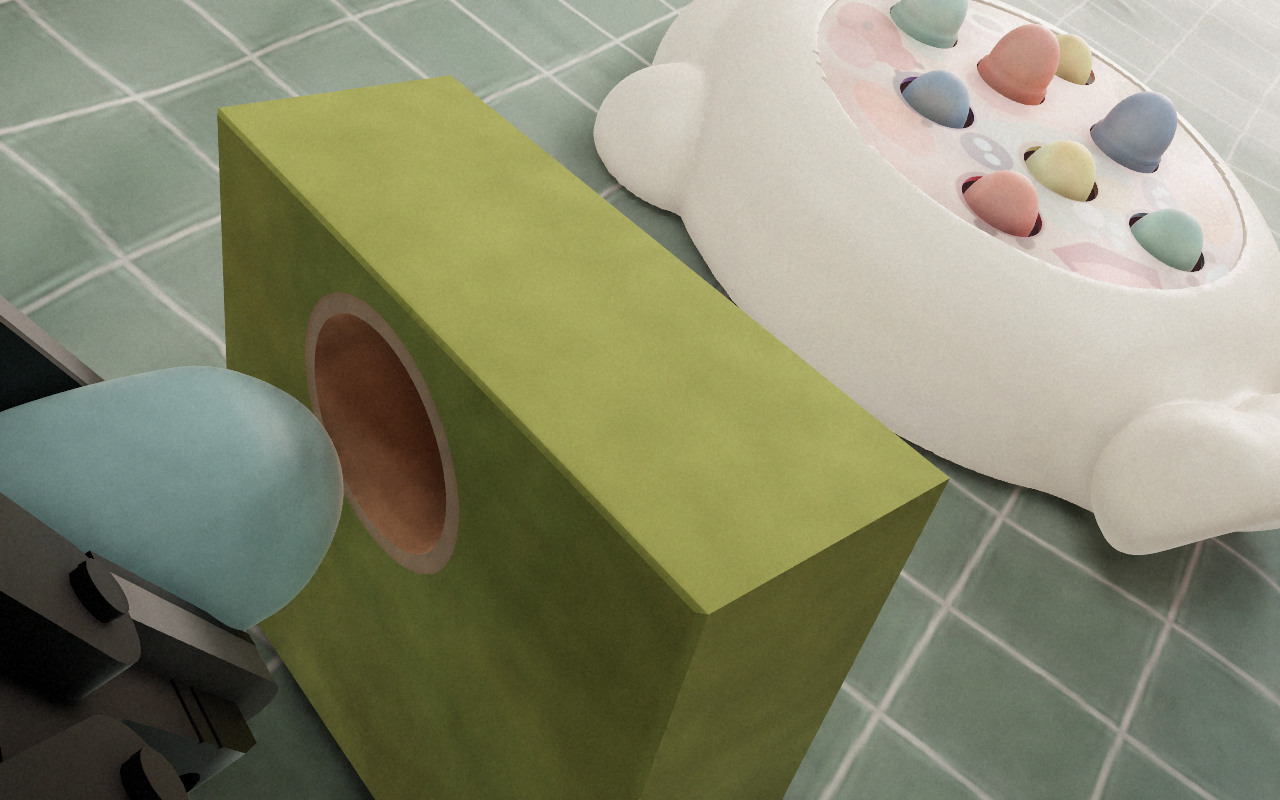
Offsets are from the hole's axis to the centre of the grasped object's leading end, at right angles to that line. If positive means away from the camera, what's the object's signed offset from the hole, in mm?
-2.6 mm
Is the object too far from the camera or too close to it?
Too close to the camera, by 2.6 mm.
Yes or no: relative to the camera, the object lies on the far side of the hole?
No
